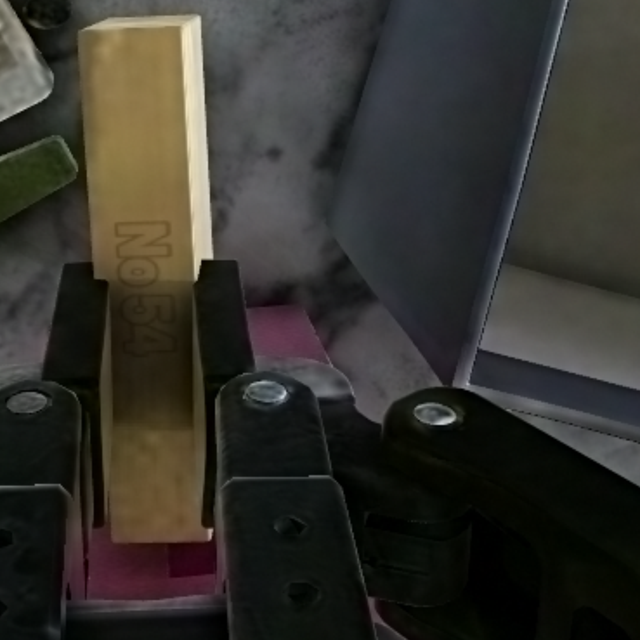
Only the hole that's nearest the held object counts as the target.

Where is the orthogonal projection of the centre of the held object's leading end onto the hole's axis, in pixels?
[221, 493]
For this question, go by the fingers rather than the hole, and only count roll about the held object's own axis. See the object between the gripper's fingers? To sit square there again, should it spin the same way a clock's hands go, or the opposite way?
It should spin the opposite way to a clock's hands, by 7.5°.
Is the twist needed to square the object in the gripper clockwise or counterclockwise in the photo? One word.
counterclockwise
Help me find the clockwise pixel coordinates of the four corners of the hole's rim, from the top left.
[161, 492], [272, 481], [295, 565], [167, 578]
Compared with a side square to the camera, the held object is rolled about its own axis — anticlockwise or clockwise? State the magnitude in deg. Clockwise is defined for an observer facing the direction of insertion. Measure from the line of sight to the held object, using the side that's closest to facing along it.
clockwise, 8.2°
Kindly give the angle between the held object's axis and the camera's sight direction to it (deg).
64.6°
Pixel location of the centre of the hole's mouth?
[223, 526]
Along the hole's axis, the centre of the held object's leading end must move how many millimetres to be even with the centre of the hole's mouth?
5.6 mm
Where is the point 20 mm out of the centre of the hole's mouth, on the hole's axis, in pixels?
[216, 407]
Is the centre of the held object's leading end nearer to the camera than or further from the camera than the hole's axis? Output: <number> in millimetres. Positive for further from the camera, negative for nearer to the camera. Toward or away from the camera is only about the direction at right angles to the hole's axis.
-2.7
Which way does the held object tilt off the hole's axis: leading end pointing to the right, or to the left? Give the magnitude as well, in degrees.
left, 0.6°
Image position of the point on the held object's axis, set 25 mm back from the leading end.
[162, 352]
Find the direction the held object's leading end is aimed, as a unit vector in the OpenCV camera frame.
[0.04, 0.98, 0.17]
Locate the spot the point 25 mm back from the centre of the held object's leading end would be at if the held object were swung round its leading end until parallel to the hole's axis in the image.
[160, 352]
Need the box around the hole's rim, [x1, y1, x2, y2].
[161, 481, 295, 578]
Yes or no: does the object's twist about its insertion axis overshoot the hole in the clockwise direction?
Yes
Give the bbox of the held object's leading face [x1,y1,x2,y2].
[111, 469, 224, 544]
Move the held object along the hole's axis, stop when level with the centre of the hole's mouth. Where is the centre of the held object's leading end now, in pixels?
[173, 538]
